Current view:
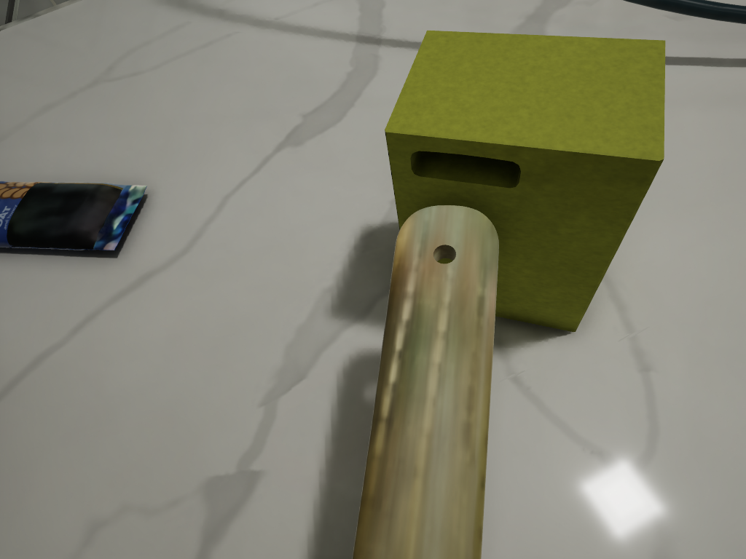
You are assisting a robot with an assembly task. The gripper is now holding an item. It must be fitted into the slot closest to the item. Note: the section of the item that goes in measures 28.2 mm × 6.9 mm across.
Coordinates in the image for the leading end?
(449, 209)
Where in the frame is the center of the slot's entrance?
(463, 168)
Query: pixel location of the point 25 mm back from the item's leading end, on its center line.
(442, 283)
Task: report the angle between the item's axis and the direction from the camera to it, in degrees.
51
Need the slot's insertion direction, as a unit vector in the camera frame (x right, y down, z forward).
[0.30, -0.83, 0.47]
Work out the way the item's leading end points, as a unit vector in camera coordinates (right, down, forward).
[0.16, -0.86, 0.49]
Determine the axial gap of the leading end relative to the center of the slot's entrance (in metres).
0.0123
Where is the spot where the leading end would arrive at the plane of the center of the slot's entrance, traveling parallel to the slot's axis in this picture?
(458, 178)
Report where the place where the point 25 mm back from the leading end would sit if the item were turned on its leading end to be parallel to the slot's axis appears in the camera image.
(428, 280)
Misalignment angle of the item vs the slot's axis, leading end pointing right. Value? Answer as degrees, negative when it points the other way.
-8
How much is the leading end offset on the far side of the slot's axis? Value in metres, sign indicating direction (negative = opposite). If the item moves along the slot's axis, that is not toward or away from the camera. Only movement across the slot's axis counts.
0.0046
